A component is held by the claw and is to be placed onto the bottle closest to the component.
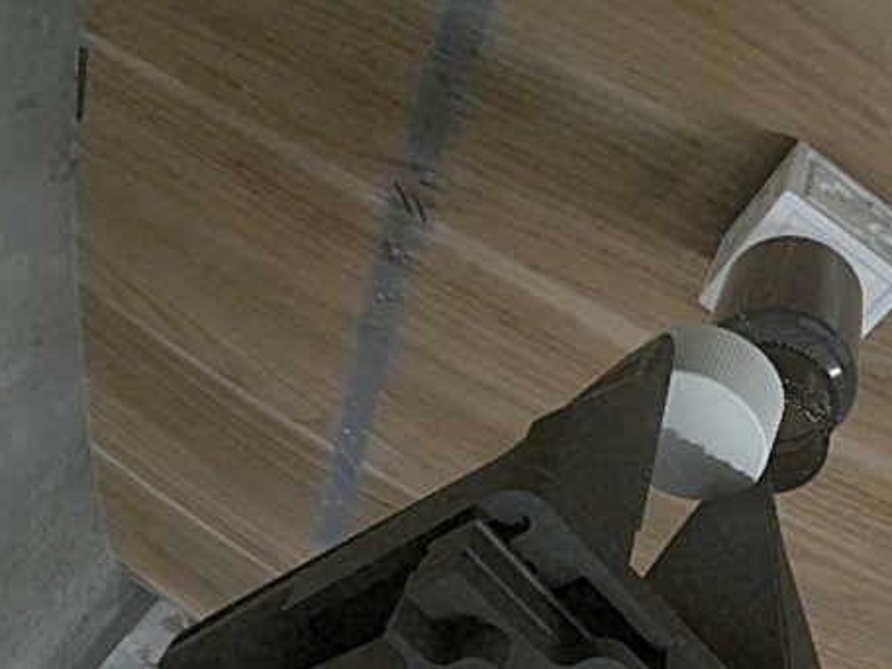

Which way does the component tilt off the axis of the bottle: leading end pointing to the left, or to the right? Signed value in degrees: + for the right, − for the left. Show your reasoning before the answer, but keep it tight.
Leading end at (706, 390)
10 mm back along its center line: (694, 416)
If it were straight, that would be at (697, 416)
The difference has a component of 3.0 px to the left
At about 4.44 px/mm, that's 3.0 / 4.44 = 0.7 mm
Its rear end leans asin(0.7 / 10) = 4° that way, so its leading end points to the right
Answer: +4

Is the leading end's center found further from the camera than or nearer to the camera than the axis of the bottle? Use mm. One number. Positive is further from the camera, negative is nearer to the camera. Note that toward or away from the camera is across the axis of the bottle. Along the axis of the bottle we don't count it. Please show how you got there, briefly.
Leading end at (706, 390), bottle at (761, 446)
Gap along the axis ≈ 4.2 mm
Pushed straight on, it lands at (709, 380)
Its miss has a component of 50.5 px nearer to the camera
Scale that way ≈ 3.23 px/mm
Offset = 50.5 / 3.23 = 15.6 mm
Answer: -15.6
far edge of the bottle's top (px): (746, 493)
